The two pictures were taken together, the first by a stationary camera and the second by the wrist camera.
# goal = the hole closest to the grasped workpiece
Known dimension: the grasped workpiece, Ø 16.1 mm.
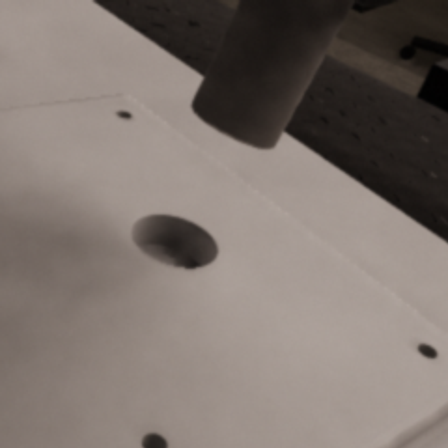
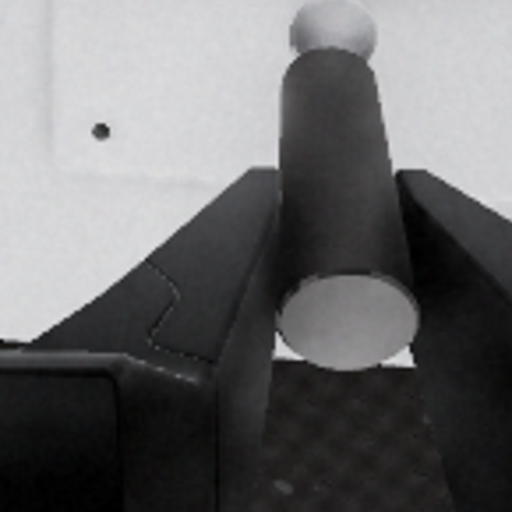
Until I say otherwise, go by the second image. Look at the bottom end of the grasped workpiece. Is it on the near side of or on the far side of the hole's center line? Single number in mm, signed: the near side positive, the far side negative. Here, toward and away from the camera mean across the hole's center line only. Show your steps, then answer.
The second image: leading end at (328,87), hole at (333,36)
The first image: leading end at (232,127), hole at (174,239)
Let g be the gap along the axis, d the offset away from the second image's camera, and s the offset to the right in the second image
s ≈ -3.1 mm
In the second image it looks 7.9 mm out along the axis: 0.27 g + 0.96 d + 0.04 s = 7.9
In the first image it looks 21.0 mm out along the axis: 0.85 g + 0.5 d + 0.17 s = 21.0
Solving: g = 24.5 mm, d = 1.5 mm
So: -1.5
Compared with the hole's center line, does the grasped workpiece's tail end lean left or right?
Left
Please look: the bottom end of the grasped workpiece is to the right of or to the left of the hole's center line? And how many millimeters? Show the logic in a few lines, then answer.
Leading end at (328,87), hole at (333,36)
Gap along the axis ≈ 24.5 mm
Pushed straight in, it lands at (319,47)
Its miss has a component of 15.7 px left
Scale that way ≈ 5.07 px/mm
Offset = 15.7 / 5.07 = 3.1 mm
So: Left, 3.1 mm
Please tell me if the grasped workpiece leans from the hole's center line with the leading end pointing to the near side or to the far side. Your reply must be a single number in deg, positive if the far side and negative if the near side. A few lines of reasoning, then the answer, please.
Leading end at (328,87)
30 mm back along its center line: (338,208)
If it were straight, that would be at (344,161)
The difference has a component of 46.6 px to the far side
At about 6.97 px/mm, that's 46.6 / 6.97 = 6.7 mm
Its tail end leans asin(6.7 / 30) = 13° that way, so its leading end points to the near side
So: -13
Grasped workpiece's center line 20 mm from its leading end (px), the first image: (291,10)
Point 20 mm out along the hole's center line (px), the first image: (205,146)
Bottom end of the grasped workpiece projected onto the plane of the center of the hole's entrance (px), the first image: (191,244)
